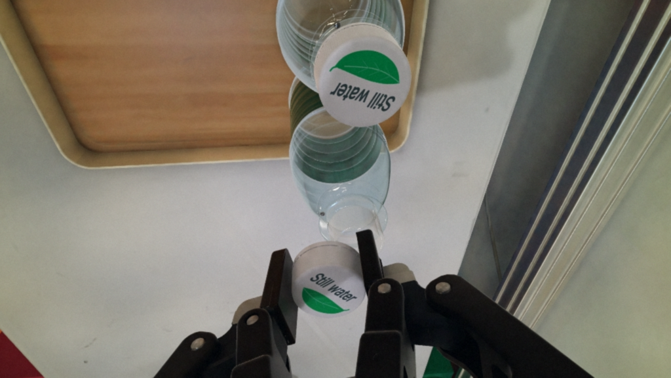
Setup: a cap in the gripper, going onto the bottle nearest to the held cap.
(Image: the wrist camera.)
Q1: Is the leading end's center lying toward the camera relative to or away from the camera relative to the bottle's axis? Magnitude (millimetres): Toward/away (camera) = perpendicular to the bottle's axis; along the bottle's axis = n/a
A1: Away, 5 mm

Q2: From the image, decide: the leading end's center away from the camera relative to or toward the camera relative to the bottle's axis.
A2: Away

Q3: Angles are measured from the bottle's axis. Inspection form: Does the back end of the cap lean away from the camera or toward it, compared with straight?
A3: The back end leans 7° toward the camera.

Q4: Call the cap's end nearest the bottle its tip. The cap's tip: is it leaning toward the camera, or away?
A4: away

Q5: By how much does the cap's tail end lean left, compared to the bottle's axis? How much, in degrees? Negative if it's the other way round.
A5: 3

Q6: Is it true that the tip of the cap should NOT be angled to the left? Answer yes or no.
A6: no

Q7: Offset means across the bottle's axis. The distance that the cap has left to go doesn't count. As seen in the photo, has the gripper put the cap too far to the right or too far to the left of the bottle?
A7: It has put it too far to the left.

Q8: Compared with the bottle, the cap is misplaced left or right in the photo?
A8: Left

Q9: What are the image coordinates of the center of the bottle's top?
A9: [358, 245]

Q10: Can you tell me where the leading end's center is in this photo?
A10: [328, 268]

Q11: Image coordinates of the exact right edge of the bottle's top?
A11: [385, 241]

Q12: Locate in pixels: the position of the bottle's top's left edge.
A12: [331, 250]

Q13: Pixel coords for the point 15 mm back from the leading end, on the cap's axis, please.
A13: [329, 293]

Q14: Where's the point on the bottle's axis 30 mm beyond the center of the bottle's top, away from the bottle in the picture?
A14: [370, 300]

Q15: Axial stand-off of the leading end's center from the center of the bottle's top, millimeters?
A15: 7 mm

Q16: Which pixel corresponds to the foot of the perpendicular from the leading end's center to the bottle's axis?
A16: [360, 256]

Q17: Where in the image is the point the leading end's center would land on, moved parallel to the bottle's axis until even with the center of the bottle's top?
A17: [327, 257]

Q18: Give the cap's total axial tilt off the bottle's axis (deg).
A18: 8°
